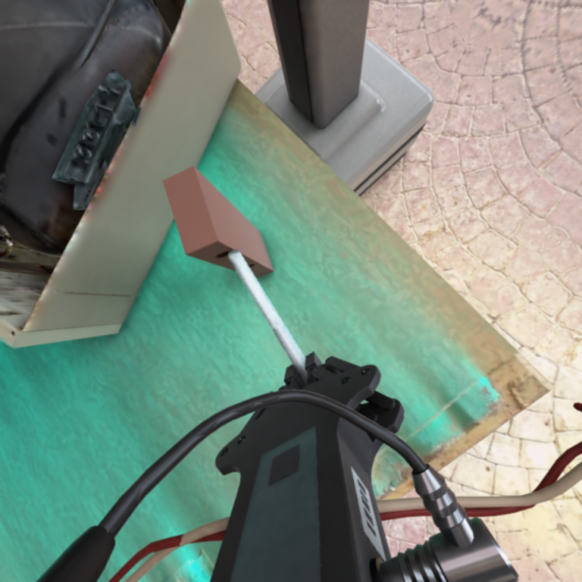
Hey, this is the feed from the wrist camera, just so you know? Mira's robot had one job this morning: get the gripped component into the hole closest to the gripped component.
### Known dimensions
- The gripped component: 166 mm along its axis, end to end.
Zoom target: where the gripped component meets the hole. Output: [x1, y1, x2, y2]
[180, 220, 280, 320]
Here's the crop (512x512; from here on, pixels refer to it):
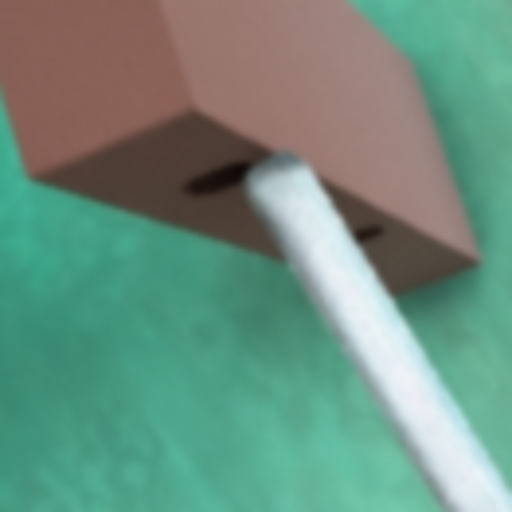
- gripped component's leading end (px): (270, 167)
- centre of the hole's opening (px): (220, 179)
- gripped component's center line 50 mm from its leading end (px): (443, 447)
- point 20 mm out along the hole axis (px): (261, 301)
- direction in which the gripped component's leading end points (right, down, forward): [-0.53, -0.84, 0.10]
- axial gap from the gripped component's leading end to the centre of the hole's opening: 1.5 mm
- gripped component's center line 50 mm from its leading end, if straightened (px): (375, 480)
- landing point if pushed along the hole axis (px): (267, 158)
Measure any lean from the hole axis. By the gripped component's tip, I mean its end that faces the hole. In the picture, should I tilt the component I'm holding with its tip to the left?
No
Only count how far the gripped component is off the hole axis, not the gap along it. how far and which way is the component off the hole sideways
7.5 mm right
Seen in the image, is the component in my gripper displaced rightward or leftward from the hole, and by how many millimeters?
Rightward, 7.5 mm
